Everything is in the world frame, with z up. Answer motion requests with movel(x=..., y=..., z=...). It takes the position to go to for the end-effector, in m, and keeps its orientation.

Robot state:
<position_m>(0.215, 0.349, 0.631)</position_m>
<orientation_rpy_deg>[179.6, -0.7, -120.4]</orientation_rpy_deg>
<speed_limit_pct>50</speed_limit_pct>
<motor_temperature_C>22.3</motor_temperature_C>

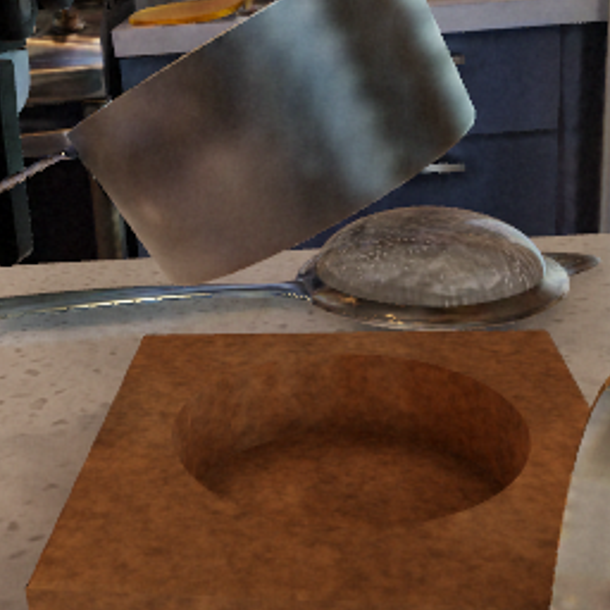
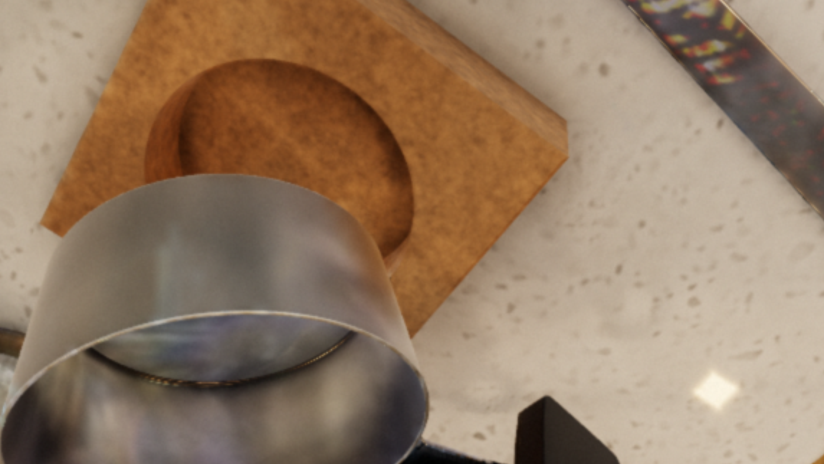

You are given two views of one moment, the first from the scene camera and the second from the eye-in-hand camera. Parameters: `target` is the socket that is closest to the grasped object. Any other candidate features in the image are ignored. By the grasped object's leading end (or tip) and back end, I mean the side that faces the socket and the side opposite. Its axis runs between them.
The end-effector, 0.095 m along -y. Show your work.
Now at (0.215, 0.349, 0.631)
Move by (0.000, -0.095, 0.000)
x: 0.215 + 0.000 = 0.215
y: 0.349 - 0.095 = 0.254
z: 0.631 + 0.000 = 0.631
Answer: movel(x=0.215, y=0.254, z=0.631)
